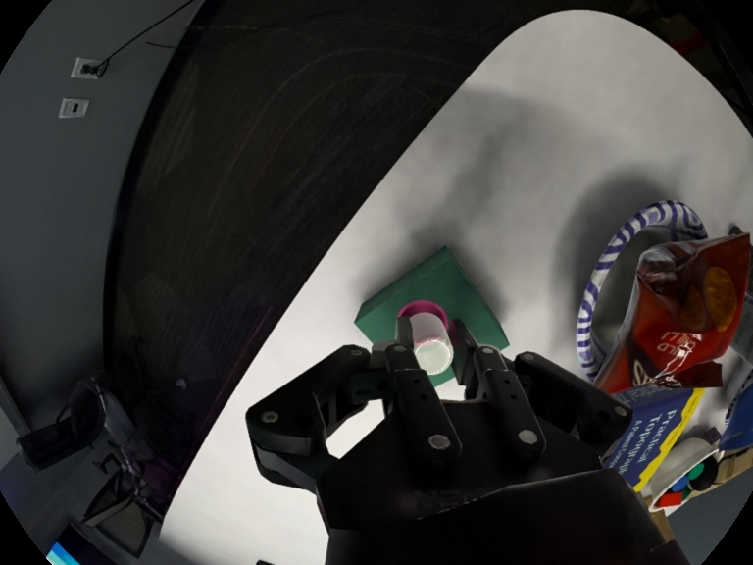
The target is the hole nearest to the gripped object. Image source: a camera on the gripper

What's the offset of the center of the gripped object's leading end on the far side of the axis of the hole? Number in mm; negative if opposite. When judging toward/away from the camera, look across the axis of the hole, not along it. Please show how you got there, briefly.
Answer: Leading end at [423, 333], hole at [422, 324]
Gap along the axis ≈ 3.8 mm
Pushed straight in, it lands at [423, 330]
Its miss has a component of 5.8 px away from the camera
Scale that way ≈ 1.39 px/mm
Offset = 5.8 / 1.39 = 4.2 mm
Answer: 4.2
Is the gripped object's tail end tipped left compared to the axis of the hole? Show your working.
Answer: Leading end at [423, 333]
30 mm back along its center line: [431, 352]
If it were straight, that would be at [423, 361]
The difference has a component of 7.6 px right
At about 1.89 px/mm, that's 7.6 / 1.89 = 4.0 mm
Its tail end leans asin(4.0 / 30) = 8° that way, so its leading end points left
Answer: no
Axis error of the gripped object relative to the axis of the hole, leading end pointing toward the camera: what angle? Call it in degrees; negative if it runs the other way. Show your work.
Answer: If it were straight, the gripped object would be seen about 31° from end-on
It's seen about 21° from end-on
Its tail end leans 31 - 21 = 10° toward the camera, so its leading end points away from the camera
Answer: -10
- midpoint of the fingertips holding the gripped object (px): [427, 332]
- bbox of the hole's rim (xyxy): [399, 303, 444, 343]
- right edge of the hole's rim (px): [444, 324]
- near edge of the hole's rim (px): [421, 303]
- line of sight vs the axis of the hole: 29 degrees
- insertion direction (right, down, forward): [0.14, -0.36, 0.92]
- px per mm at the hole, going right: 1.6
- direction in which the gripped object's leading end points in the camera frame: [0.02, -0.18, 0.98]
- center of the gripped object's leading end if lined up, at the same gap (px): [422, 327]
